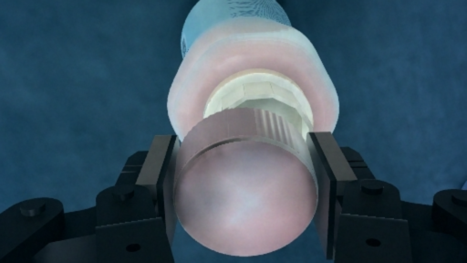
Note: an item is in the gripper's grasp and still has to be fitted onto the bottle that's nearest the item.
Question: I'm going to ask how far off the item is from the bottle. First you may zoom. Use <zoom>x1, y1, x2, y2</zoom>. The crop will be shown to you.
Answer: <zoom>100, 20, 340, 260</zoom>
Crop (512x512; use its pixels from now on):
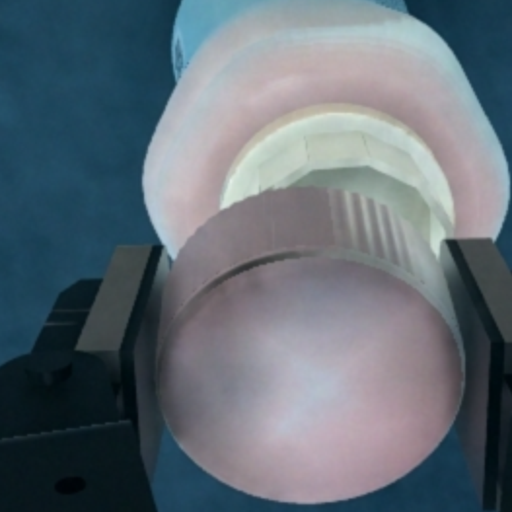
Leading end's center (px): (304, 313)
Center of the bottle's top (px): (345, 263)
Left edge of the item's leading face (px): (164, 334)
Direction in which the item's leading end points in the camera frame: [-0.02, -0.48, 0.88]
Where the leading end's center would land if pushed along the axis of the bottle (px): (299, 270)
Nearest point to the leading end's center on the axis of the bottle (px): (354, 304)
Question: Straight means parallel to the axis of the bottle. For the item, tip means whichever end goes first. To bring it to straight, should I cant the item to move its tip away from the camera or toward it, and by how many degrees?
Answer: Tip away from the camera, 7°
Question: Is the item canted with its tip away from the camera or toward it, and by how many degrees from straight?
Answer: Tip toward the camera, 7°
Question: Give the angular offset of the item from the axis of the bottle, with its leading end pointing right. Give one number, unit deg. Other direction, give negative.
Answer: 2
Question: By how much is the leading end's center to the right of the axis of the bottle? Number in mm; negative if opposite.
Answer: -7
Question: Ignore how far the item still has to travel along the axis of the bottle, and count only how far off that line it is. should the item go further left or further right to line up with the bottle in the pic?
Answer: further right
